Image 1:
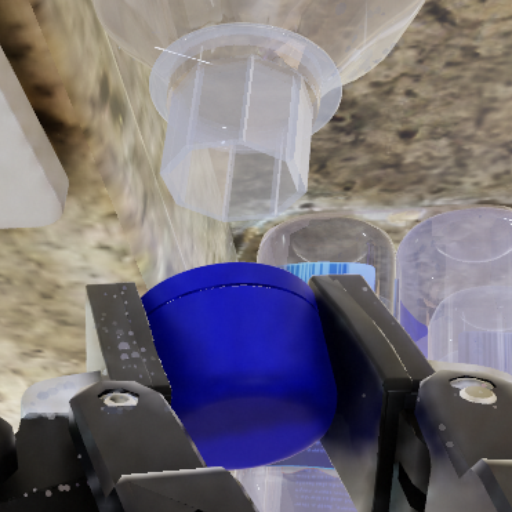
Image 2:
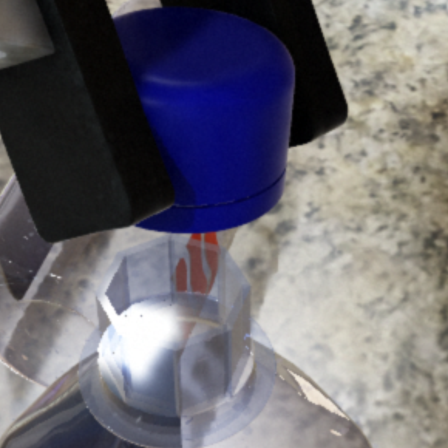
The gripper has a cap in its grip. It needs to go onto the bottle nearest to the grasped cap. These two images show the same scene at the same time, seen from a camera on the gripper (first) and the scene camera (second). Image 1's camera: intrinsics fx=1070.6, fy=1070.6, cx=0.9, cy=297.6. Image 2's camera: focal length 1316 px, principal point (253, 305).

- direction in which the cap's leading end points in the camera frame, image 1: [-0.02, -0.81, 0.58]
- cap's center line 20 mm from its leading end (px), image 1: (239, 431)
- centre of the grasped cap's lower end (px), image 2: (180, 178)
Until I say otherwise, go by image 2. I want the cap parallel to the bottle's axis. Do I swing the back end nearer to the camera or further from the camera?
nearer
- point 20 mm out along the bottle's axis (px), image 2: (168, 197)
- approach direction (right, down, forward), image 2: [-0.01, 0.65, 0.76]
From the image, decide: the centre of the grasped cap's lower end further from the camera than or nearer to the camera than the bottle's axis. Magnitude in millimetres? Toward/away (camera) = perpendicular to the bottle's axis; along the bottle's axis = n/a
nearer, 0.9 mm
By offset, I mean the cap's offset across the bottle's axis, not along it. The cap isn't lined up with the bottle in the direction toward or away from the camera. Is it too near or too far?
Too near
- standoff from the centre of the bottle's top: 24.4 mm
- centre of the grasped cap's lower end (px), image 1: (220, 317)
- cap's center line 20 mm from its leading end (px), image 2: (186, 46)
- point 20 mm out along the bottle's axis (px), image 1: (220, 286)
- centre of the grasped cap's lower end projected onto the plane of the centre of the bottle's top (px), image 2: (185, 293)
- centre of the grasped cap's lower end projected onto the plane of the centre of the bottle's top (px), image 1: (235, 189)
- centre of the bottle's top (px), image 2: (173, 289)
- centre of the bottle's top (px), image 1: (232, 182)
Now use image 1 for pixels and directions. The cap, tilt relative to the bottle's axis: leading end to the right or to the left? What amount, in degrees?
left, 13°
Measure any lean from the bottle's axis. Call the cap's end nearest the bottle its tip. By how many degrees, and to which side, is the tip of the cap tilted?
13° to the left
